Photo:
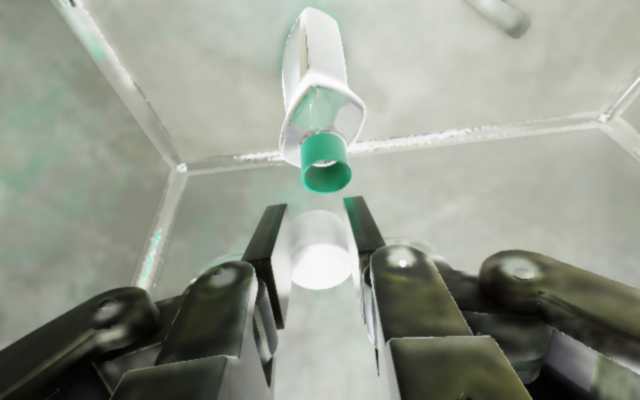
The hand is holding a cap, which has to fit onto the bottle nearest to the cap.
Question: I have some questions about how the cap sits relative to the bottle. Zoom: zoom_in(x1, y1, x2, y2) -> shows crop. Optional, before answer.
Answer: zoom_in(220, 130, 410, 320)
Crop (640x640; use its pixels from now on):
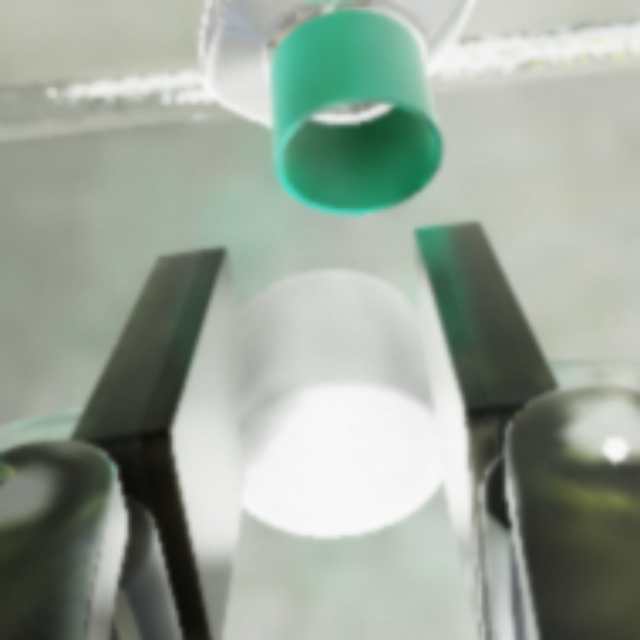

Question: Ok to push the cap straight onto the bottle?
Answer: No. Tilt the cap's back end 17 degrees away from the viewer, pivoting on its leading end. Shift the cap 6 mm to the right and 13 mm toward the viewer. Then slide it straight on.

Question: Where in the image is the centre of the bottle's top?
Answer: (359, 159)

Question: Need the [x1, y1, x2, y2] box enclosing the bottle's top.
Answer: [275, 96, 442, 214]

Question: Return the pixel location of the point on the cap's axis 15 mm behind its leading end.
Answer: (337, 444)

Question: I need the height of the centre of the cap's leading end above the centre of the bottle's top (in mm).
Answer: 18 mm

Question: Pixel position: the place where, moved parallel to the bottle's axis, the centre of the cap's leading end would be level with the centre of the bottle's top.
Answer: (315, 232)
